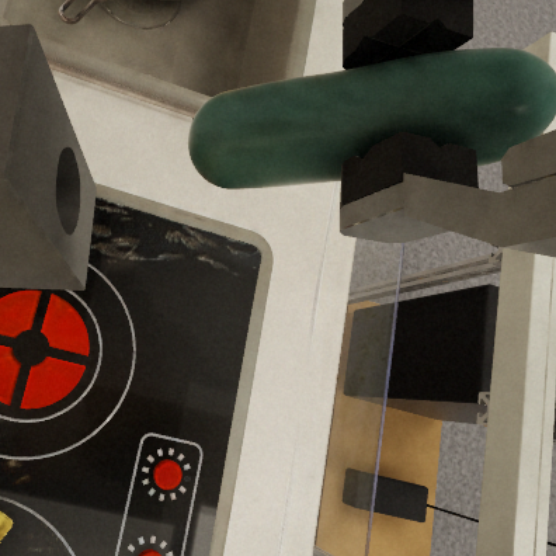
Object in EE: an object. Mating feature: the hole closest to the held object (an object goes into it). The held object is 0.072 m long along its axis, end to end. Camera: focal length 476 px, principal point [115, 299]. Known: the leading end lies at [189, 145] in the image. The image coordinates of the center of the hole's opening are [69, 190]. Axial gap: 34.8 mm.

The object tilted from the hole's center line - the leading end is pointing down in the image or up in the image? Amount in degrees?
down, 5°

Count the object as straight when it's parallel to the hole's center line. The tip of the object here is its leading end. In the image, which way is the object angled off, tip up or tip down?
Tip down

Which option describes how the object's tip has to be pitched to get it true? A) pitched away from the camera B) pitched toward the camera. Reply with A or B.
B

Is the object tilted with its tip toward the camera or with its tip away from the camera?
It's tilted 13° with its tip away from the camera.

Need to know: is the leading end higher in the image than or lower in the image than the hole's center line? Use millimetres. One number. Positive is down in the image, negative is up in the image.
-11

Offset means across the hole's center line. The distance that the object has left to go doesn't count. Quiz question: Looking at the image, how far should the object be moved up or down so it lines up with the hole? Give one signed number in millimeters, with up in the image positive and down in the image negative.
-11 mm

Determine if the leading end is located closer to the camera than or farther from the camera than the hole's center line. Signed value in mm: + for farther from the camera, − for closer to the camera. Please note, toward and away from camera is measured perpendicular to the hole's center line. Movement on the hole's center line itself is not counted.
-10
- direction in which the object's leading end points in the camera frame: [-0.91, -0.01, 0.41]
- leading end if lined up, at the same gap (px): [189, 190]
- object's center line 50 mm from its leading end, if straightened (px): [405, 141]
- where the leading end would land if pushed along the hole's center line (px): [57, 148]
